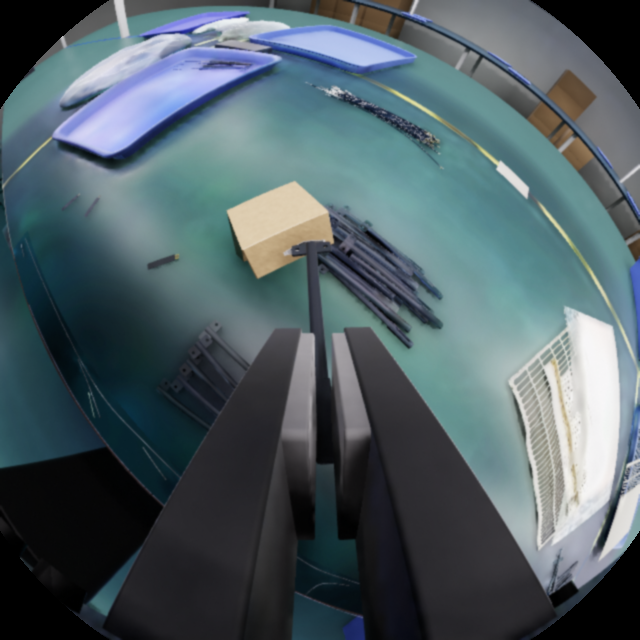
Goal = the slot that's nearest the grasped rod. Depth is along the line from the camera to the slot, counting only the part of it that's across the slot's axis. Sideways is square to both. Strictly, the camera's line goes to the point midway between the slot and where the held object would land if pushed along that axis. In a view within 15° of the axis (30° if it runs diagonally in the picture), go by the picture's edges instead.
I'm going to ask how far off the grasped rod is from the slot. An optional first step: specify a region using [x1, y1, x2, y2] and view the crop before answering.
[200, 150, 420, 370]
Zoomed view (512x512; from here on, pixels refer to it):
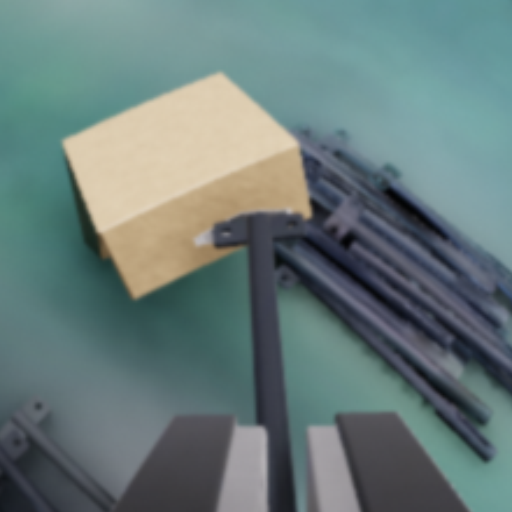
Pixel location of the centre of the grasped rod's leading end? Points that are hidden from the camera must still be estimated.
(257, 218)
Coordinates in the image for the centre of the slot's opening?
(243, 224)
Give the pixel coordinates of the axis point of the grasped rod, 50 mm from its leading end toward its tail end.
(272, 420)
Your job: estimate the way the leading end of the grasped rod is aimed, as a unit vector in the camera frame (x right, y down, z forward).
[-0.07, -0.78, 0.62]
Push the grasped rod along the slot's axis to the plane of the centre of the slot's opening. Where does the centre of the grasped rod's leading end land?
(240, 195)
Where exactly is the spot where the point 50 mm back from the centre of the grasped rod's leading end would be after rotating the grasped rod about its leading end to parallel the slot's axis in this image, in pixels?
(391, 395)
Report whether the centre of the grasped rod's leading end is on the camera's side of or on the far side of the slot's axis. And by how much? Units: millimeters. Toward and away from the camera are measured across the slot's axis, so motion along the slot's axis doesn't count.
Camera's side, 7.1 mm
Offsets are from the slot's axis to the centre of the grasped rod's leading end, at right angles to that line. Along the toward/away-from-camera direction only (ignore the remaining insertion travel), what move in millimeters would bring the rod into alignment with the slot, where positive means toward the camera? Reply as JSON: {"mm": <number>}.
{"mm": -7.1}
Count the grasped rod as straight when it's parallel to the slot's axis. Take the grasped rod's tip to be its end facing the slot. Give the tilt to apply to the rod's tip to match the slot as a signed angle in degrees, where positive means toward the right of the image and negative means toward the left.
-19°
